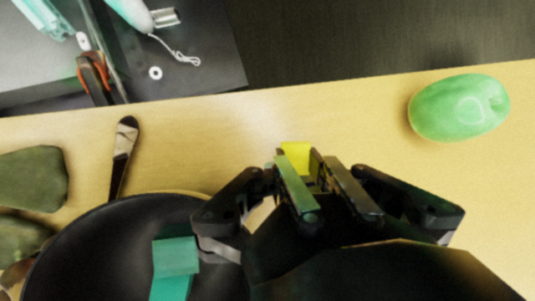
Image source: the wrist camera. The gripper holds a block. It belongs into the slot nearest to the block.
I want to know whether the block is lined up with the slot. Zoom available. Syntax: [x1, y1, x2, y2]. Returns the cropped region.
[220, 110, 350, 240]
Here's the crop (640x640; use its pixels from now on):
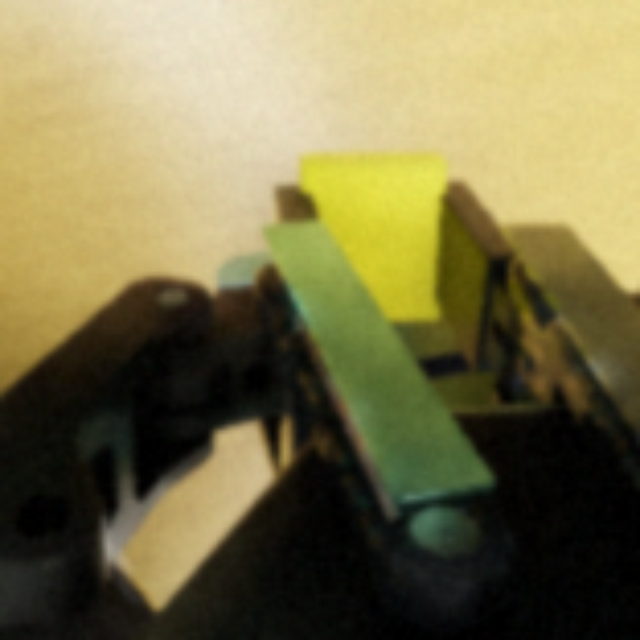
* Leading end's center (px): [367, 312]
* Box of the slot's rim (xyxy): [378, 343, 534, 385]
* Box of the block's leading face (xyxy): [299, 303, 439, 322]
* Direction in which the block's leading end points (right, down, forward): [0.01, 0.98, 0.20]
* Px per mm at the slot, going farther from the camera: 1.5
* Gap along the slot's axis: 13.5 mm
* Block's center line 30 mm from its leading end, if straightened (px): [347, 168]
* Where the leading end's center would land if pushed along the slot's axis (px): [375, 375]
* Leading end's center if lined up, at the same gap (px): [445, 300]
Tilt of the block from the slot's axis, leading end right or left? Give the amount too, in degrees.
Left, 9°
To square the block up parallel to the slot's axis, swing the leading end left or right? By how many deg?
Right, 9°
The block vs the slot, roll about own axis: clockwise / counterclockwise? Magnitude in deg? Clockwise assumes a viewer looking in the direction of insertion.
Clockwise, 11°
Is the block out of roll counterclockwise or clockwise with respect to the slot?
Clockwise
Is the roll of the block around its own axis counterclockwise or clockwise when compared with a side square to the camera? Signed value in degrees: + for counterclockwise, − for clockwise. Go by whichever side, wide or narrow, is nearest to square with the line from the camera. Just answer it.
6
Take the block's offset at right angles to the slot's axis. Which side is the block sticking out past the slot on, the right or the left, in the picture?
left
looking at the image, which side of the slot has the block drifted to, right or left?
left
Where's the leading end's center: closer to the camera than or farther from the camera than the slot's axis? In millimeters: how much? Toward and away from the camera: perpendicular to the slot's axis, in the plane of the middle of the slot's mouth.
Can't tell exactly from this view: probably between 5.0 mm closer and 7.0 mm farther. A closer look or another angle would help.
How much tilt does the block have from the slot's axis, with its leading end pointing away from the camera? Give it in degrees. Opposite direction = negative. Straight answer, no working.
5
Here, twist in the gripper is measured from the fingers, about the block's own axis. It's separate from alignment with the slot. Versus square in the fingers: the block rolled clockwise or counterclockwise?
Clockwise
